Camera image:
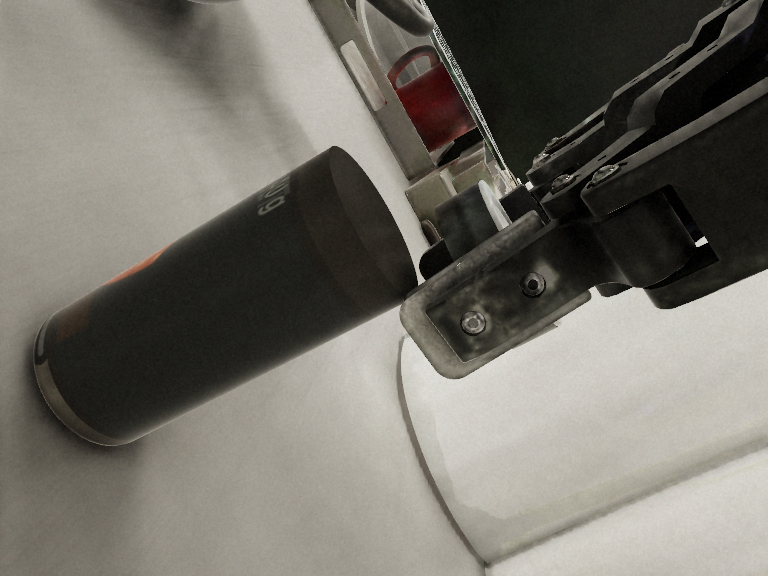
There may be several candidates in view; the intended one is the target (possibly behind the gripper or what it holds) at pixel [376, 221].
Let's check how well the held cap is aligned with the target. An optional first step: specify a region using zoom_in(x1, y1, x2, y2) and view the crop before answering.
zoom_in(110, 50, 550, 490)
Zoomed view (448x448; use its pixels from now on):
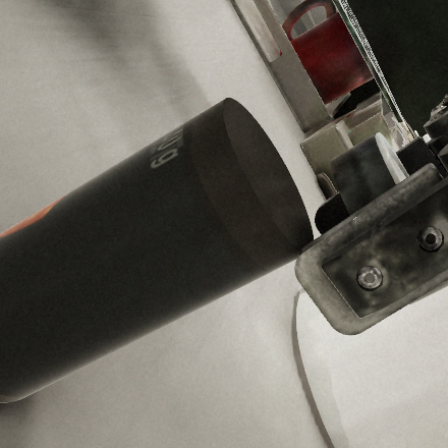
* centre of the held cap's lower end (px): (372, 230)
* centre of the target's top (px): (270, 174)
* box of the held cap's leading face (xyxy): [330, 158, 412, 304]
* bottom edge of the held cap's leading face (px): (412, 302)
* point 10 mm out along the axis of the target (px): (308, 153)
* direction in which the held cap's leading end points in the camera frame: [-0.84, 0.47, 0.27]
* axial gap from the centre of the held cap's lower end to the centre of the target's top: 13 mm
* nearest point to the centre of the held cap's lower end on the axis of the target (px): (319, 147)
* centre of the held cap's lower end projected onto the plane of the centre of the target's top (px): (326, 253)
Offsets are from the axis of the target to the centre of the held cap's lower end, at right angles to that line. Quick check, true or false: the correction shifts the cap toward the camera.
True
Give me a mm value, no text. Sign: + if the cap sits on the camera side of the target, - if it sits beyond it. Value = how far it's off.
-13
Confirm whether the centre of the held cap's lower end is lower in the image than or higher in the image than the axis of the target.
lower
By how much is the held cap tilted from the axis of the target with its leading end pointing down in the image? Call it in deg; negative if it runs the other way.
+1
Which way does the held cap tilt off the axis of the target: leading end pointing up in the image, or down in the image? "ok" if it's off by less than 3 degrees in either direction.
ok
